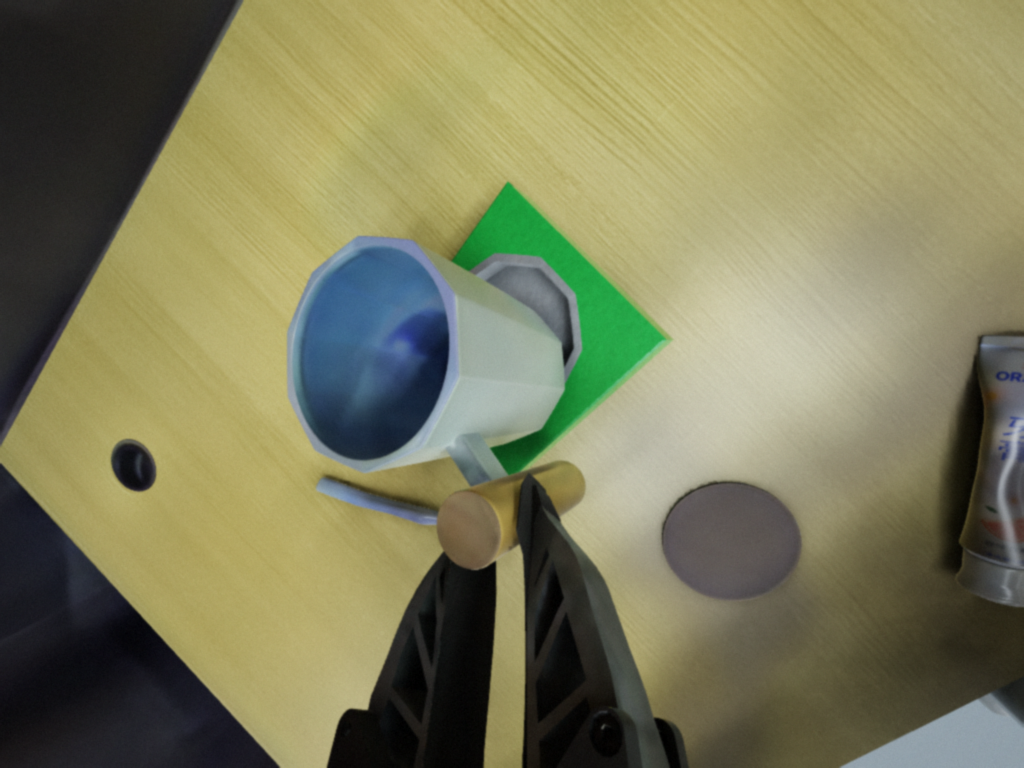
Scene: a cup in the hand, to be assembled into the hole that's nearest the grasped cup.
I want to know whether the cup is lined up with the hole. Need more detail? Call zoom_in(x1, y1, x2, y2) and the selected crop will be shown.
zoom_in(260, 180, 620, 540)
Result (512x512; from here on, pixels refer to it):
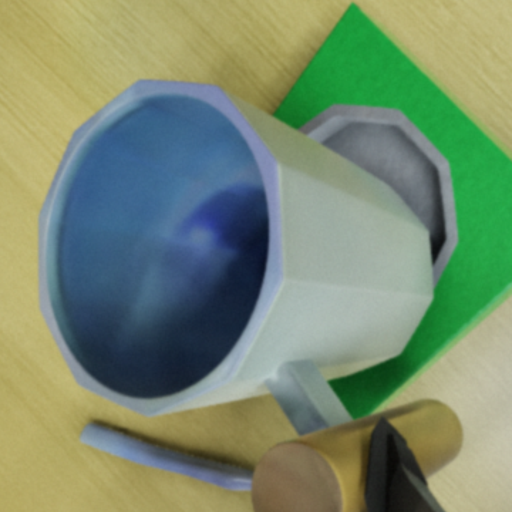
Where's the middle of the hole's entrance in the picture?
(348, 220)
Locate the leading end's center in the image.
(341, 275)
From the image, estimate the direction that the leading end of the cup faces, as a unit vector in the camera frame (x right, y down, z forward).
[0.44, 0.05, 0.89]
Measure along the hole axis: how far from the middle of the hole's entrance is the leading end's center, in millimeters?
9 mm
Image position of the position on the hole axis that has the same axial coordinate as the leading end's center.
(338, 220)
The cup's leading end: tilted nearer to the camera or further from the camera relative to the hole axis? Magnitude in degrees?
Further, 2.6°
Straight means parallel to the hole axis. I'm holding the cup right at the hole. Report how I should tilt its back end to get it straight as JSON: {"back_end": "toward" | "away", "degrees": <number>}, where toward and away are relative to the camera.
{"back_end": "away", "degrees": 2.6}
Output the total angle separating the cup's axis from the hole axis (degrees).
9.0°
